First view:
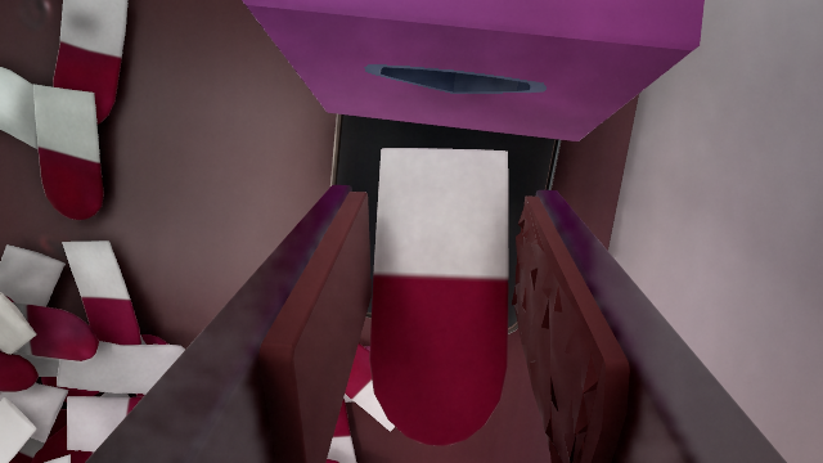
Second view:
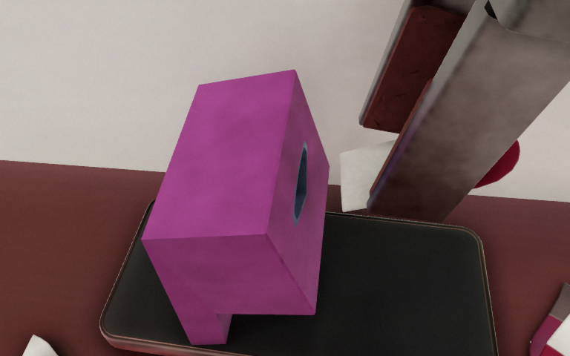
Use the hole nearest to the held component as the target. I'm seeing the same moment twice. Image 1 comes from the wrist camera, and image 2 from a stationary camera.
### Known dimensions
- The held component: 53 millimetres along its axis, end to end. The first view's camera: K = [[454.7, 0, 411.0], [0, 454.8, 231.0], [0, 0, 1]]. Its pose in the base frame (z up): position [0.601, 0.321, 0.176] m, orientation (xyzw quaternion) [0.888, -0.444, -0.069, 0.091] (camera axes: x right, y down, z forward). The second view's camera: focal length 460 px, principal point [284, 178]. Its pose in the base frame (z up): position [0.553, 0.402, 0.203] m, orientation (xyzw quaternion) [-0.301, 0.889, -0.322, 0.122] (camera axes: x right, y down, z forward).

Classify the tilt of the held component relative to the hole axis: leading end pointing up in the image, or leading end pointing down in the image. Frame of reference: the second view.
Down
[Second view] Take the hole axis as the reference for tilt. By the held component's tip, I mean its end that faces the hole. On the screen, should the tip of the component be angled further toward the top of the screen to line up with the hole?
Yes
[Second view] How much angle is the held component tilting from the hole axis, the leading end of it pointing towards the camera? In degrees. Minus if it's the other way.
0
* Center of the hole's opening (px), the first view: [454, 82]
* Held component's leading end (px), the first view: [444, 151]
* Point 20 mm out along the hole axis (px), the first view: [440, 185]
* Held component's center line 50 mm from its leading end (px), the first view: [436, 424]
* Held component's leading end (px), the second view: [341, 182]
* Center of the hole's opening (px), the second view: [302, 184]
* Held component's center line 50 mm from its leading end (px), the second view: [506, 148]
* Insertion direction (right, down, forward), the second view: [-0.95, 0.08, 0.31]
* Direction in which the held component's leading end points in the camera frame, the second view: [-0.93, 0.20, 0.31]
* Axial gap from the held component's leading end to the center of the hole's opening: 13.4 mm
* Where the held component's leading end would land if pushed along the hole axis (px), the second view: [302, 185]
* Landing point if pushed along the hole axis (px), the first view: [452, 83]
